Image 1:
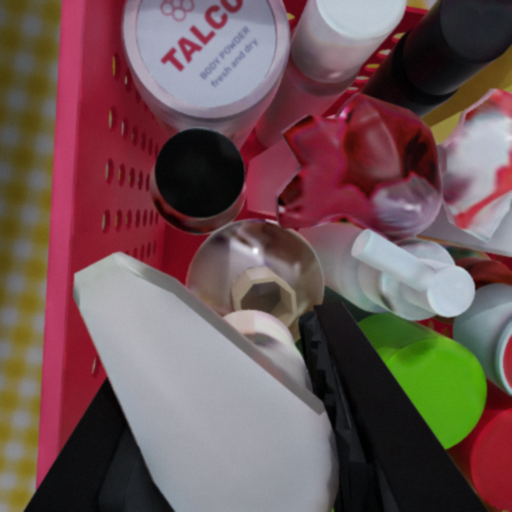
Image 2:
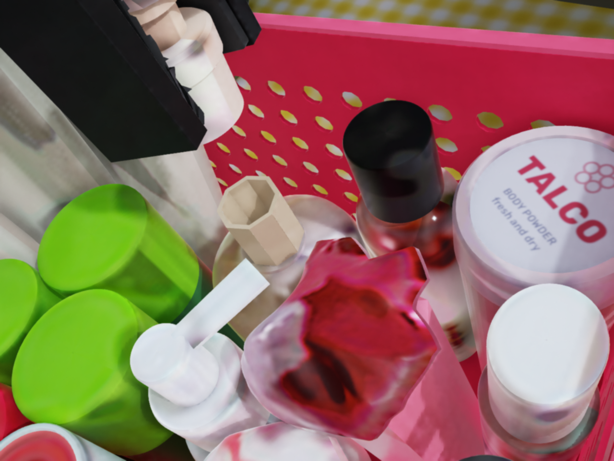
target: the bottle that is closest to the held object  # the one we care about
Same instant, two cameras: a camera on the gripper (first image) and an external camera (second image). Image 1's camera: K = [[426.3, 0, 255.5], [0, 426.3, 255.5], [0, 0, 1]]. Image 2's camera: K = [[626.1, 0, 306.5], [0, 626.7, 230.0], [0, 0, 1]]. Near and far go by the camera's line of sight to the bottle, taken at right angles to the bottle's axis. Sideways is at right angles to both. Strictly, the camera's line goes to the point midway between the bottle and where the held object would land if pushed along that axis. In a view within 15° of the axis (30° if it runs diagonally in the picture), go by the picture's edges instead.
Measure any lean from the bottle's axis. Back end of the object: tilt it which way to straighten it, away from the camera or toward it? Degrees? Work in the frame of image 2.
Toward the camera, 4°

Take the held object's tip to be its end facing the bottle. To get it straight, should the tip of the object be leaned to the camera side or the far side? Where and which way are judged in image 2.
Lean it 4° to the far side.

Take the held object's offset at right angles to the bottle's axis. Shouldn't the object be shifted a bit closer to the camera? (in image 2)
Yes

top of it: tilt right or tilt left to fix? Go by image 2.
left

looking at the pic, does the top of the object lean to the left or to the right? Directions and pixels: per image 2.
right

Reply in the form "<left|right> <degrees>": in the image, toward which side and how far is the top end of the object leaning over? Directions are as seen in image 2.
right 3
